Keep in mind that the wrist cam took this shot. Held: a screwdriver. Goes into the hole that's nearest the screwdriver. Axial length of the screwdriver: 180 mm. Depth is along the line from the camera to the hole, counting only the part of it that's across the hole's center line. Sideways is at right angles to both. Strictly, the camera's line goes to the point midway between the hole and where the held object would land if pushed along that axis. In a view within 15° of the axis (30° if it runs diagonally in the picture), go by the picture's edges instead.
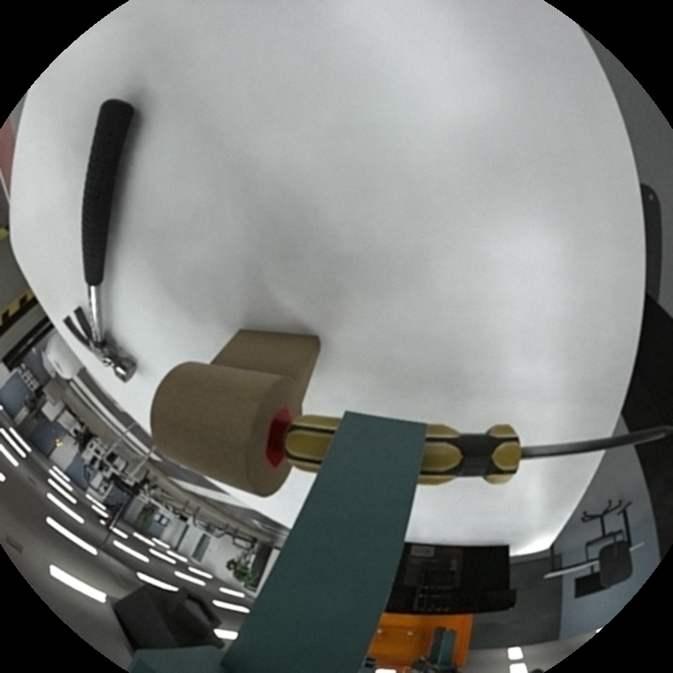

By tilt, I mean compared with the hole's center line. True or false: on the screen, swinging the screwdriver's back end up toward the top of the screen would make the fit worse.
True

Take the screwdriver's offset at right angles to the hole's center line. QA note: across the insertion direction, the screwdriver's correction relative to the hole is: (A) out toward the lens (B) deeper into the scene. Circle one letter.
B
